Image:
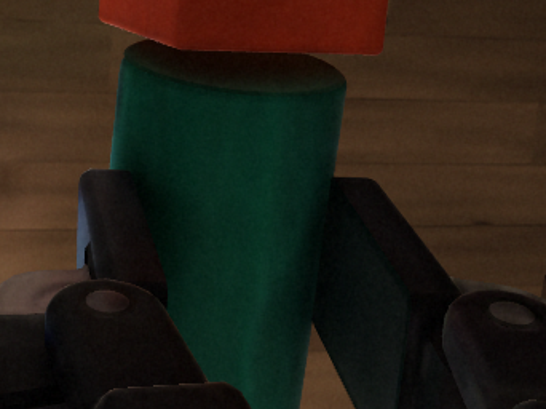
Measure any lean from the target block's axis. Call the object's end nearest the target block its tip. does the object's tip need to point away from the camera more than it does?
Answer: yes
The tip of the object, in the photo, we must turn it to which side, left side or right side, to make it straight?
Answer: left
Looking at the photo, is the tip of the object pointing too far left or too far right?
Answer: It's pointing too far right.
